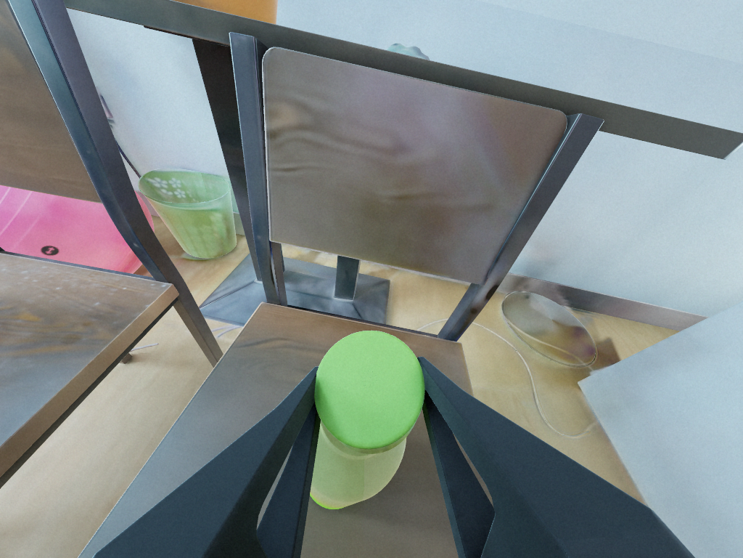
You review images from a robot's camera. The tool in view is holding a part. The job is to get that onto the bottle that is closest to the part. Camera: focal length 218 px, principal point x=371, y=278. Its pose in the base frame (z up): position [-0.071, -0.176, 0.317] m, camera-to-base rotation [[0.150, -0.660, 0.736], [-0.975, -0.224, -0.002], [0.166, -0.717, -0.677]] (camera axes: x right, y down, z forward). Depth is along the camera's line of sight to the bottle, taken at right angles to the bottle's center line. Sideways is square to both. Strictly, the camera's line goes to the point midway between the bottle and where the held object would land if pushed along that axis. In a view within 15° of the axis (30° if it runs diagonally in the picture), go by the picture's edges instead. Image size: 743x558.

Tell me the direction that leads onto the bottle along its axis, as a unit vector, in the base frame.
[0.00, 0.00, -1.00]
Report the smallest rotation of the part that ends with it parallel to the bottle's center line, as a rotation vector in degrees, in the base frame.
[12, 6, 0]
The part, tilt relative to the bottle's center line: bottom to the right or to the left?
right
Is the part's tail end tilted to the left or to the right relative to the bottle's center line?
left
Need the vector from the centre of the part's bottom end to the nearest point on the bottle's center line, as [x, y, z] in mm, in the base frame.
[-4.1, 3.9, 0.0]
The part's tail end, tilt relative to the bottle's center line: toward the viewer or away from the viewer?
toward
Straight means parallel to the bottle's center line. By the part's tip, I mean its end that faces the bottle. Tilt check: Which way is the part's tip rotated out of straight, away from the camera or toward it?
The tip is rotated 9° away from the camera.
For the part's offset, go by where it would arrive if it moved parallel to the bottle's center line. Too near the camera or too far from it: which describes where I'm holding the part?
Too far from it.
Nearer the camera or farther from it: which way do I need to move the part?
Nearer the camera.
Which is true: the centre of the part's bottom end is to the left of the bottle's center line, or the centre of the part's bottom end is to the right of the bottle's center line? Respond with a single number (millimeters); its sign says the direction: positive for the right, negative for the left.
+2.7
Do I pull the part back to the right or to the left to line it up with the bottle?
left
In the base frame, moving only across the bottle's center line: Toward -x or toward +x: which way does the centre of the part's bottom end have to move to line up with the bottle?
-x
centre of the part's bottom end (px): x=371, y=393
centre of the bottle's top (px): x=360, y=404
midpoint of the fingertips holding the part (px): x=369, y=371
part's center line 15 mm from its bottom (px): x=369, y=384
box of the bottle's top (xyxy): [319, 365, 399, 456]
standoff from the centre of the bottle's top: 6.2 mm
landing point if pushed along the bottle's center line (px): x=369, y=397
